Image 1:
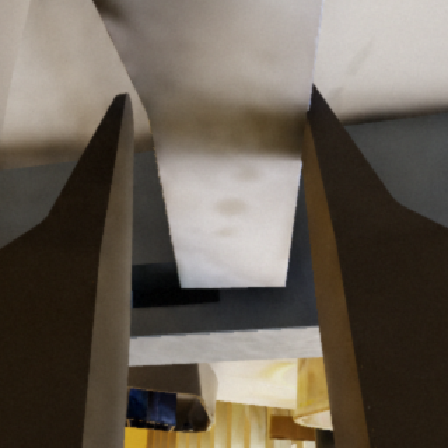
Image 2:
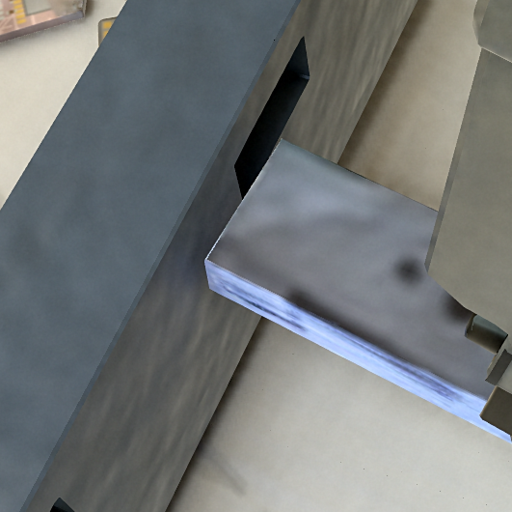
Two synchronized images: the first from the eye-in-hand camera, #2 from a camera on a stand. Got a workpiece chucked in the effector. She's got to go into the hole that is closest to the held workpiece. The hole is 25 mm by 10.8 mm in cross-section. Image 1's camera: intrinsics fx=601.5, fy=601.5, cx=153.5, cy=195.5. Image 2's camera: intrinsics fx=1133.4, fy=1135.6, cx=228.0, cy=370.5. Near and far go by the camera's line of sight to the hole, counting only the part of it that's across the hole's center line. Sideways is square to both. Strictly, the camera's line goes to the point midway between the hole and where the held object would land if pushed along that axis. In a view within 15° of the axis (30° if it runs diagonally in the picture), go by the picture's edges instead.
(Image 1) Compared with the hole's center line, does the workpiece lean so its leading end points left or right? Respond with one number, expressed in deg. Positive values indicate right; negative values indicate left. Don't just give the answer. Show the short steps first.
Leading end at [231, 270]
50 mm back along its center line: [216, 130]
If it were straight, that would be at [186, 146]
The difference has a component of 34.7 px right
At about 6.51 px/mm, that's 34.7 / 6.51 = 5.3 mm
Its rear end leans asin(5.3 / 50) = 6° that way, so its leading end points left
Final answer: -6
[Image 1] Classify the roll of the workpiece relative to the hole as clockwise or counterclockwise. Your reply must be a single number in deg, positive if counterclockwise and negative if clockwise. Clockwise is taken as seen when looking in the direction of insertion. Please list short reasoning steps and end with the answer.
Across its leading end, its midline runs from [179, 271] to [283, 269]
Matched to the hole, that would run from [179, 272] to [283, 268]
So it's rolled about 1° clockwise
Final answer: -1
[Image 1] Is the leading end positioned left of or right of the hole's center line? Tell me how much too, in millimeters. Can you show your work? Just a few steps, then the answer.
Leading end at [231, 270], hole at [164, 283]
Gap along the axis ≈ 2.2 mm
Pushed straight in, it lands at [232, 274]
Its miss has a component of 64.9 px right
Scale that way ≈ 4.38 px/mm
Offset = 64.9 / 4.38 = 14.8 mm
Final answer: right, 14.8 mm
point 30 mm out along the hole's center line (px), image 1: [128, 226]
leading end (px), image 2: [243, 211]
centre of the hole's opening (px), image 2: [273, 119]
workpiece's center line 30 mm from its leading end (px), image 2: [430, 297]
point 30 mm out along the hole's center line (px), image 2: [465, 176]
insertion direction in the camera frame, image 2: [-0.90, -0.34, 0.29]
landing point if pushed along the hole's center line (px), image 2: [230, 207]
